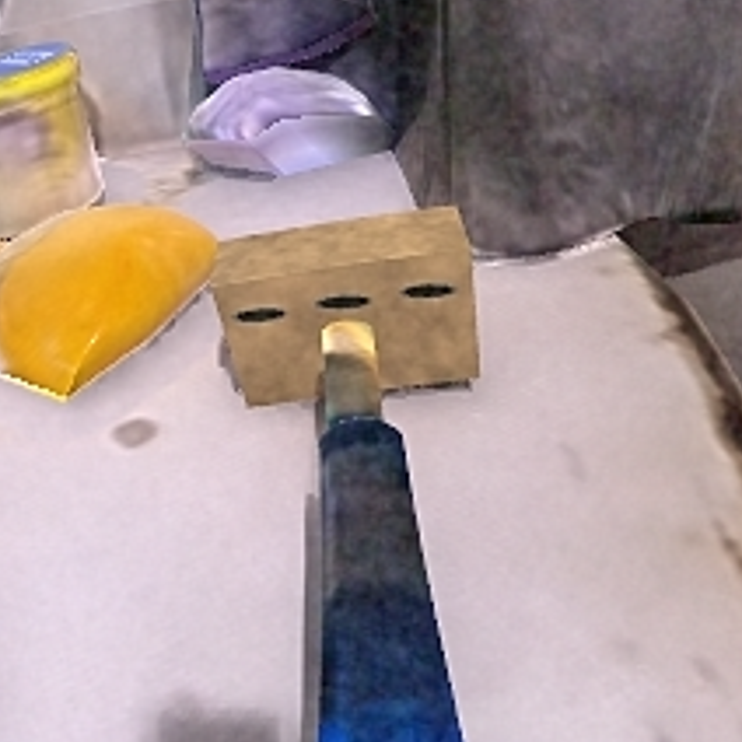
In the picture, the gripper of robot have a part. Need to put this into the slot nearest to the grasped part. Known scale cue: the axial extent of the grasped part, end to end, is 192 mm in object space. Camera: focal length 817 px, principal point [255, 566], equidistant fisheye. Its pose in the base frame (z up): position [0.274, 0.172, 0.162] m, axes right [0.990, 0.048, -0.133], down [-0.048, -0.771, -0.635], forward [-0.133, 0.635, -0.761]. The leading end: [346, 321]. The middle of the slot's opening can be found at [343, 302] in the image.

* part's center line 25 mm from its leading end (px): [351, 373]
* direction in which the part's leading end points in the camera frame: [0.04, -0.73, 0.68]
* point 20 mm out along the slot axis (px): [346, 341]
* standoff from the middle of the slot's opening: 17.2 mm
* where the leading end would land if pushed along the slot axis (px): [344, 288]

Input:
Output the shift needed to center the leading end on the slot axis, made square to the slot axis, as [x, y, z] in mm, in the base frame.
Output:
[-0.5, 0.0, -4.6]

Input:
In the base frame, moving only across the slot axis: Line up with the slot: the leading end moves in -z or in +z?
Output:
-z

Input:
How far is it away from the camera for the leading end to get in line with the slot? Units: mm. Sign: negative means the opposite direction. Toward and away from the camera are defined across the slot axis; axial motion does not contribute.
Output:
4.6

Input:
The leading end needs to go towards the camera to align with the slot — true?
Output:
no

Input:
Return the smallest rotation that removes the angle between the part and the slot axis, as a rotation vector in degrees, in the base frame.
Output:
[3, 0, -1]

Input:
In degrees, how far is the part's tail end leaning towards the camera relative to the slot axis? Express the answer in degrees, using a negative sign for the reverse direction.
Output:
3

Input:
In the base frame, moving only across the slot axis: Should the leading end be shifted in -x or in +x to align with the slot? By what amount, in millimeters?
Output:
0.5 mm -x
